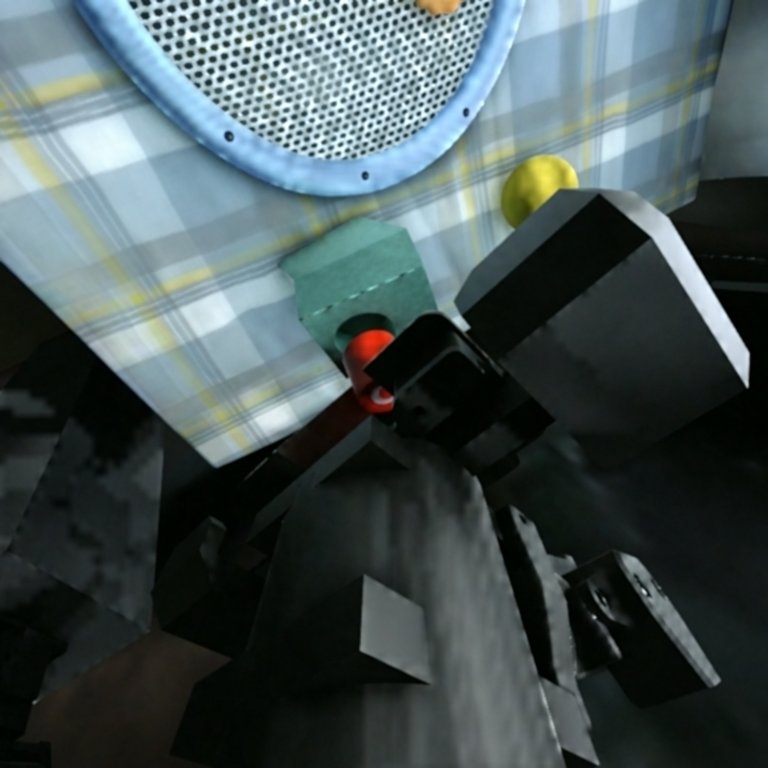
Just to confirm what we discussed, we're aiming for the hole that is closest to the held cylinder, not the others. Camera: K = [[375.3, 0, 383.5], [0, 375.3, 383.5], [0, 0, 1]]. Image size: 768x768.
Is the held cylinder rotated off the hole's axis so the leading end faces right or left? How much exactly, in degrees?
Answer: 7.6° left
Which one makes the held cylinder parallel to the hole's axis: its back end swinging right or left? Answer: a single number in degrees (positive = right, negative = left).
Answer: -7.6
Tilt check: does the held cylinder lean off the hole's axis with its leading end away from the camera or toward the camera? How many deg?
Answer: 2.0° away
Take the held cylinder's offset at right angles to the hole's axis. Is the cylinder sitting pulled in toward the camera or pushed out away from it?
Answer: Pushed out away from the camera, 4 mm.
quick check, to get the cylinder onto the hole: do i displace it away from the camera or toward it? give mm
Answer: toward the camera, 4 mm
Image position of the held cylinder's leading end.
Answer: (369, 352)
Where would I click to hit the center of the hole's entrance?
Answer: (365, 336)
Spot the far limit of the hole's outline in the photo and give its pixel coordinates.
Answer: (370, 356)
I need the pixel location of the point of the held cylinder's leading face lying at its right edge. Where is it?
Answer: (396, 342)
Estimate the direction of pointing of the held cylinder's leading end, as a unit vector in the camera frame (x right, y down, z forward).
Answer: [-0.34, -0.72, 0.60]
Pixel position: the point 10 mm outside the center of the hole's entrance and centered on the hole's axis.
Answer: (369, 350)
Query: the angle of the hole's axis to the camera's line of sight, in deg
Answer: 46.6
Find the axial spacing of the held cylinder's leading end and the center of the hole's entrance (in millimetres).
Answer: 7
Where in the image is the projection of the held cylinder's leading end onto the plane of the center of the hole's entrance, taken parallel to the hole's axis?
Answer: (367, 341)
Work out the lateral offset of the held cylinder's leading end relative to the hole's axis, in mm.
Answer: 4
